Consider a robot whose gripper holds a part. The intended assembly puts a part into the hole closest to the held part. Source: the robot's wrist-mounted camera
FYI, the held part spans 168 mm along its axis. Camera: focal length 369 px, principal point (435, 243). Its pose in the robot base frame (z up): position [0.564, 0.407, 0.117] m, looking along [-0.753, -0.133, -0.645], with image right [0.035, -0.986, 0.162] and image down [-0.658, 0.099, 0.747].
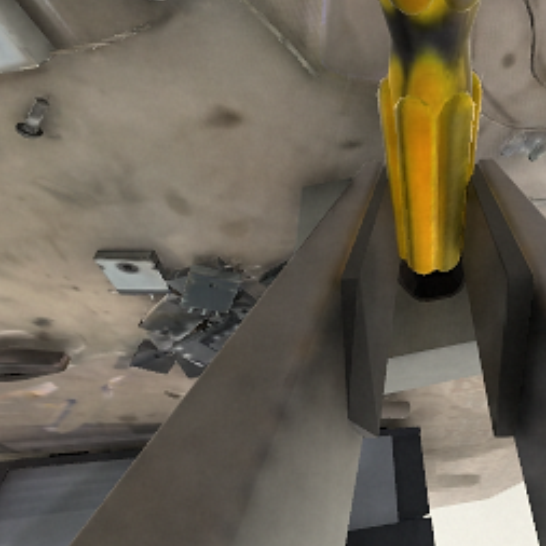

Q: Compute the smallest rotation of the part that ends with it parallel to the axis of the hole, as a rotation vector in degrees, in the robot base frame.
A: [0, 2, 6]
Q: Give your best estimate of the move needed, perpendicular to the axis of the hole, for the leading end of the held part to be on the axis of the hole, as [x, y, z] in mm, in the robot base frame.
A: [0.0, 0.2, -1.7]
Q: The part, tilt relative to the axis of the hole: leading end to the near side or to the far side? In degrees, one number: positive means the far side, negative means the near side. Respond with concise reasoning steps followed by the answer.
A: If it were straight, the part would be seen about 39° from end-on
It's seen about 38° from end-on
Its tail end leans 39 - 38 = 1° to the near side, so its leading end points to the far side
Answer: 1
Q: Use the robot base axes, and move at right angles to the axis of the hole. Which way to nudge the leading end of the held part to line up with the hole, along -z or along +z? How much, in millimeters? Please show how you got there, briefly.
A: Move right ≈ -0.2 mm, along [0.14, -0.99, 0.01]
Move to the far side ≈ 1.7 mm, along [0.00, -0.01, -1.00]
z: -0.2 × 0.01 + 1.7 × -1.0 = -1.7 mm
Answer: 1.7 mm -z
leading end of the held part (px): (430, 252)
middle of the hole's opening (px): (433, 269)
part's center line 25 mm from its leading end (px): (430, 184)
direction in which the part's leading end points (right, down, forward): [-0.01, 0.63, 0.77]
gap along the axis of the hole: 10.3 mm
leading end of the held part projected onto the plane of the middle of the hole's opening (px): (434, 274)
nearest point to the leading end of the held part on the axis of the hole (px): (429, 248)
